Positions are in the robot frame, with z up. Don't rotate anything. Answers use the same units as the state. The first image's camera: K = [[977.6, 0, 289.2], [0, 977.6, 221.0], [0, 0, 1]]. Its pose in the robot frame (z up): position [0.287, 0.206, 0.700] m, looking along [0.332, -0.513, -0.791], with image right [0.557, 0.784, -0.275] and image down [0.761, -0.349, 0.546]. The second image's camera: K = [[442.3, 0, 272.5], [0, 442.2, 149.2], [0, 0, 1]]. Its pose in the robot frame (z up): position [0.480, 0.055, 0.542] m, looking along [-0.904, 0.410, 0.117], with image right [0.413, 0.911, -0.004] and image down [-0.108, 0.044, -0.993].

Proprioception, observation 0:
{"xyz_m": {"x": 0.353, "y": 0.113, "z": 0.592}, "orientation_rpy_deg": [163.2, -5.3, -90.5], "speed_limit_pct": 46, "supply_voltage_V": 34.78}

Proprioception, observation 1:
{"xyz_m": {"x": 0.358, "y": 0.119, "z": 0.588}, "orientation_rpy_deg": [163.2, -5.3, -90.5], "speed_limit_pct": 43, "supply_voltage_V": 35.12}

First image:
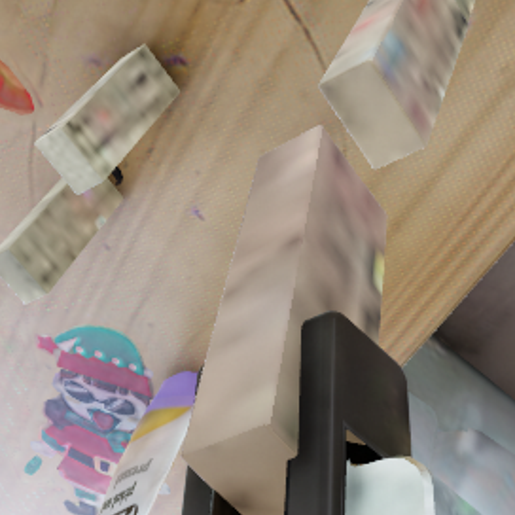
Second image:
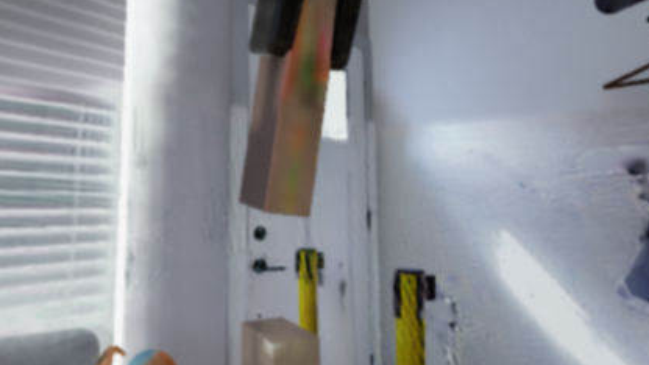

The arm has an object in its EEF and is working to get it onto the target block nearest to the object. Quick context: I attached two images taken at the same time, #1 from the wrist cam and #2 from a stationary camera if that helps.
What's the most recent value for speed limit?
43%
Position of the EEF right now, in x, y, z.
{"x": 0.358, "y": 0.119, "z": 0.588}
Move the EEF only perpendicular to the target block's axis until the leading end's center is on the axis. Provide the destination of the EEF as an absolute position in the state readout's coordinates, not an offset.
{"x": 0.362, "y": 0.119, "z": 0.588}
